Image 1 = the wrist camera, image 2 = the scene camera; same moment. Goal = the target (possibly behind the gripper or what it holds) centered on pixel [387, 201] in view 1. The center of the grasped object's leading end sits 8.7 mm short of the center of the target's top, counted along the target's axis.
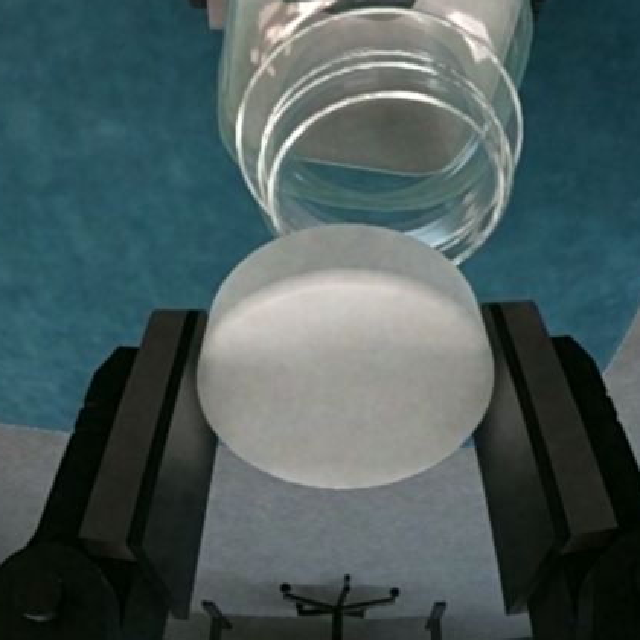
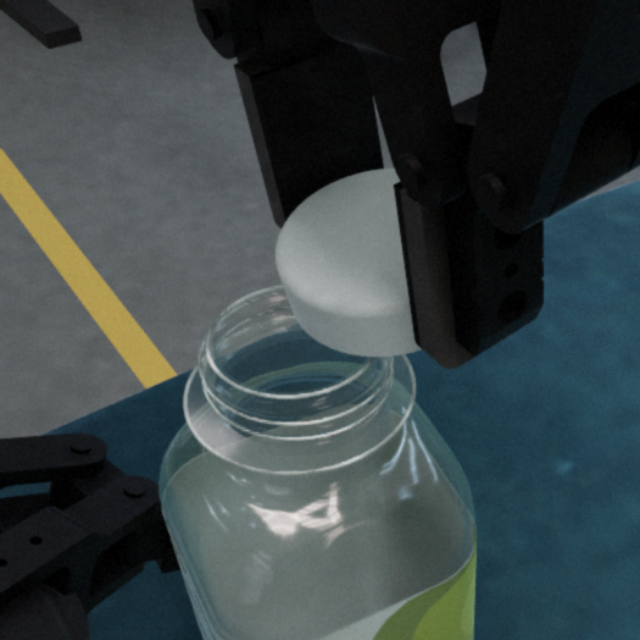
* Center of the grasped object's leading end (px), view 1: [344, 344]
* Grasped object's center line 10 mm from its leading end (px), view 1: [345, 393]
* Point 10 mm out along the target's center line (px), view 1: [393, 250]
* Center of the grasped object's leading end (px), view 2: [393, 279]
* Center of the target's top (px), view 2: [294, 336]
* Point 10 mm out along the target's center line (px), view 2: [288, 295]
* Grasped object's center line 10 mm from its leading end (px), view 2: [383, 240]
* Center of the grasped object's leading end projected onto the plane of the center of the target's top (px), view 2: [395, 314]
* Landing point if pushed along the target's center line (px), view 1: [344, 300]
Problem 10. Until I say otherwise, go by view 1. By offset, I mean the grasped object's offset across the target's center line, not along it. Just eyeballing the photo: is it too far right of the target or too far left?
It's too far left.
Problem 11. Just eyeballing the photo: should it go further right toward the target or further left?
It should go further right.
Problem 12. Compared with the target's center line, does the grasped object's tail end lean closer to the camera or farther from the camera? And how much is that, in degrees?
11 degrees closer
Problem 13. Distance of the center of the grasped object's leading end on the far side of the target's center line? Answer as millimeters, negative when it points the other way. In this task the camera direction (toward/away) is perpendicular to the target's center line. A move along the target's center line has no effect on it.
+18
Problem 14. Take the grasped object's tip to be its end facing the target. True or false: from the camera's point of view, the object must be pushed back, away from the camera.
False
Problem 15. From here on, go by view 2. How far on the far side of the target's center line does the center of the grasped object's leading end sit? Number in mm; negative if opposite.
+4
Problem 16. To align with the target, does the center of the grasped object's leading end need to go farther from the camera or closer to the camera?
Closer
